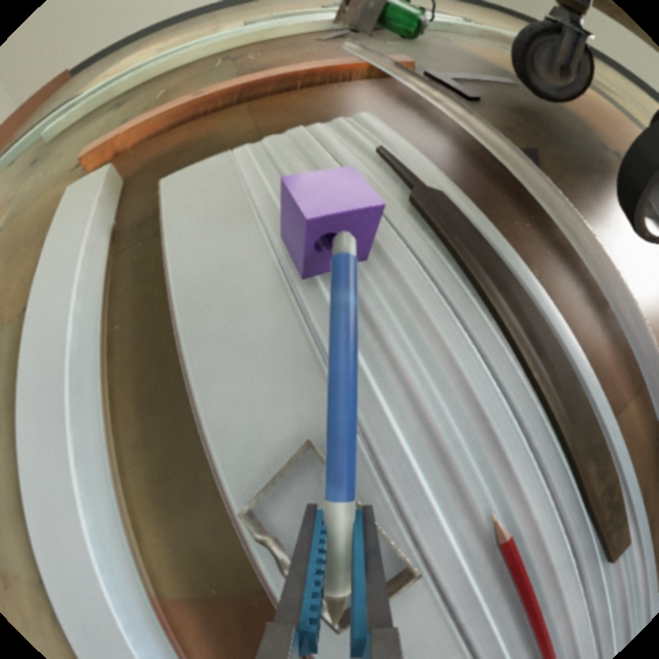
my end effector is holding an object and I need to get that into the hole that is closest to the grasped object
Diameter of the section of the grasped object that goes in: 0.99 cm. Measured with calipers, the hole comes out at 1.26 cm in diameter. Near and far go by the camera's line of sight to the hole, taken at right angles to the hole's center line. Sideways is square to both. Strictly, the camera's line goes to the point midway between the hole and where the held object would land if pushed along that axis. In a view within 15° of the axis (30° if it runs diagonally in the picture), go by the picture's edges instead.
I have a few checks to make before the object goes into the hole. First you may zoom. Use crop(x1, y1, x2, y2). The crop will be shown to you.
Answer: crop(250, 140, 450, 340)
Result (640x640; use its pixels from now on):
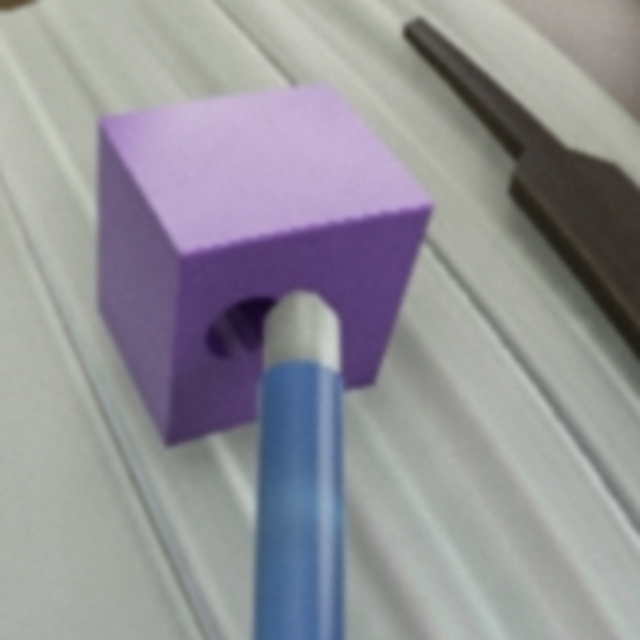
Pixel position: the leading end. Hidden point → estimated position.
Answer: x=301, y=303
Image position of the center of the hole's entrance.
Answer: x=245, y=328
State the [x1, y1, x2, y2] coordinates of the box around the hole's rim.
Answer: [205, 296, 285, 358]
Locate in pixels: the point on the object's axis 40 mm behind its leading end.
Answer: x=299, y=605
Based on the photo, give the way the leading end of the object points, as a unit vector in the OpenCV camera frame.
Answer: [0.03, -0.95, 0.33]
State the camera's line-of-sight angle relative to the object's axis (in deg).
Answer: 53°
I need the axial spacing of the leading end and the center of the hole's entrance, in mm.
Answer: 13 mm
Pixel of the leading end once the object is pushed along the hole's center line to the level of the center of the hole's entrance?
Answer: x=259, y=241
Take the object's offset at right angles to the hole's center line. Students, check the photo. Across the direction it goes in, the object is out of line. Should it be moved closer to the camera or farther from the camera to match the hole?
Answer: Farther
